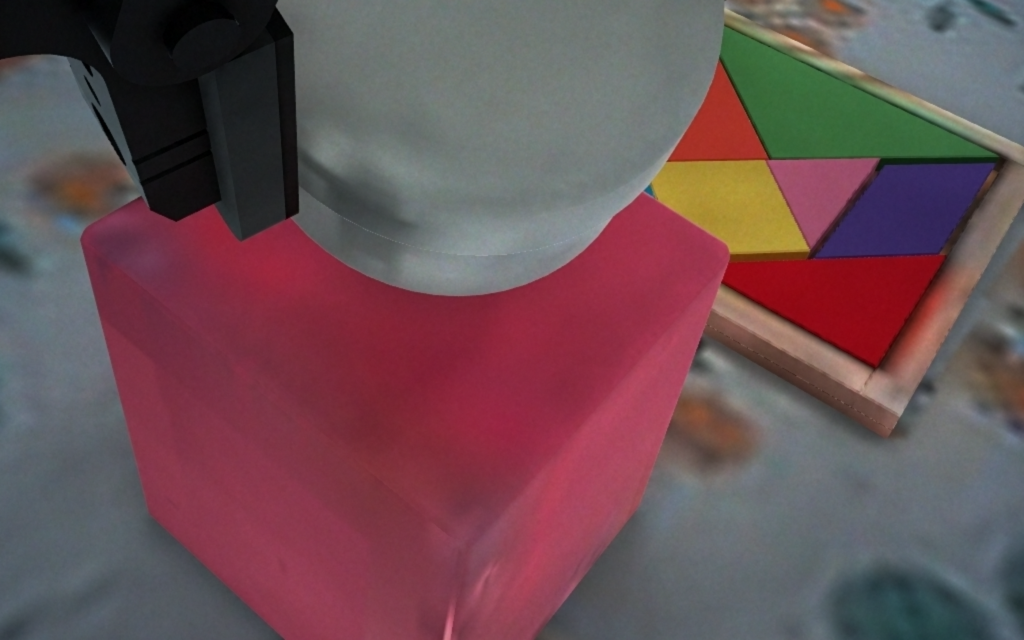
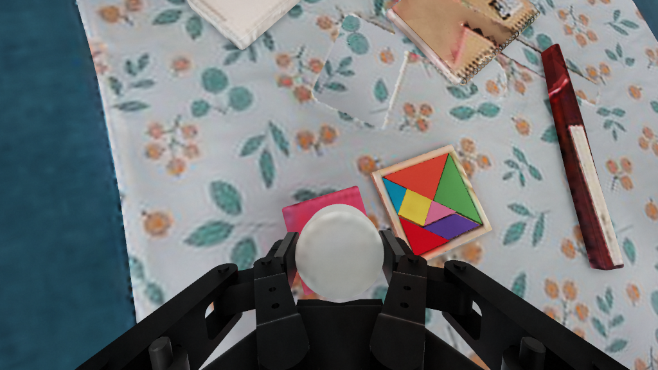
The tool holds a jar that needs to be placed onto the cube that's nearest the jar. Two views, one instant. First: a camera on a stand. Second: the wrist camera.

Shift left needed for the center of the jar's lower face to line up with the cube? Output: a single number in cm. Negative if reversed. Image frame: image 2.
0.04
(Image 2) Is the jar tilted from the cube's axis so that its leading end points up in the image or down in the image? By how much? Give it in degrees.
Up, 20°
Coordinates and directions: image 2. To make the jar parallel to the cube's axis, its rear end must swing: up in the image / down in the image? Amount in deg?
Up, 20°
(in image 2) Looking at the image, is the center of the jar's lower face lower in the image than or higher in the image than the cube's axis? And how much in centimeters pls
Lower, 0.02 cm
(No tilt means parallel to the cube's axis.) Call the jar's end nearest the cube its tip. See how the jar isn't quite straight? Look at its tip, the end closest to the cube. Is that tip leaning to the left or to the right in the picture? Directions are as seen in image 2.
Right
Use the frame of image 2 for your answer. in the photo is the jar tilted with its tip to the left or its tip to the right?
right
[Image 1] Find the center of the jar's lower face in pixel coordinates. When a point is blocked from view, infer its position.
[444, 107]
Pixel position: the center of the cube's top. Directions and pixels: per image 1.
[428, 240]
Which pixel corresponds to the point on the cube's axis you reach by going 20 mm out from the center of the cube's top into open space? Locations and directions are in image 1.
[439, 130]
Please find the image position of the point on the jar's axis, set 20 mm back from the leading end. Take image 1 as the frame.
[462, 15]
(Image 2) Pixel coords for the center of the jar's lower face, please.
[338, 238]
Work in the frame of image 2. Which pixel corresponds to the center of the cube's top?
[332, 237]
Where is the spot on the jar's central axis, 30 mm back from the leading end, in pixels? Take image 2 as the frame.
[338, 258]
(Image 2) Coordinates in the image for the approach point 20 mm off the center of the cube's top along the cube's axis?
[337, 237]
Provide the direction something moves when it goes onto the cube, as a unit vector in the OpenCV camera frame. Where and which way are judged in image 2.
[-0.14, 0.19, 0.97]
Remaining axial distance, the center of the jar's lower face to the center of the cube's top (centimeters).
2.37 cm
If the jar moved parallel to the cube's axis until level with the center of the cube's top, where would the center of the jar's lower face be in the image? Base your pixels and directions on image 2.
[333, 237]
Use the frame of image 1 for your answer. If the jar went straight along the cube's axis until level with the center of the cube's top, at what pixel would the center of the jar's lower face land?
[431, 240]
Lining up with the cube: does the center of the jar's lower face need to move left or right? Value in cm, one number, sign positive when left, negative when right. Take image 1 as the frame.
0.04
